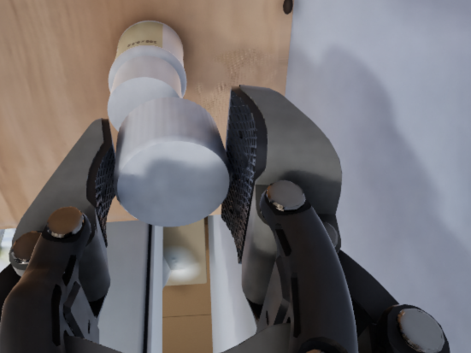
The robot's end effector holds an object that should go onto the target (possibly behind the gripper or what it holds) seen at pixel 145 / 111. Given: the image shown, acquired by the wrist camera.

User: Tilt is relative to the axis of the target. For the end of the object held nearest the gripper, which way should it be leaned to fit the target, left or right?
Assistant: left

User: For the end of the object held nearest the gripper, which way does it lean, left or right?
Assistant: right

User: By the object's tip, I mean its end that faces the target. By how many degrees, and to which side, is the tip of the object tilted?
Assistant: 4° to the left

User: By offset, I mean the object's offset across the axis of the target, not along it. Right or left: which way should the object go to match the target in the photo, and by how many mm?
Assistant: Left, 9.5 mm

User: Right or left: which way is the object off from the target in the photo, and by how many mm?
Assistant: Right, 9.5 mm

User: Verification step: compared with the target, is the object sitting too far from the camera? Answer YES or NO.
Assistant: NO
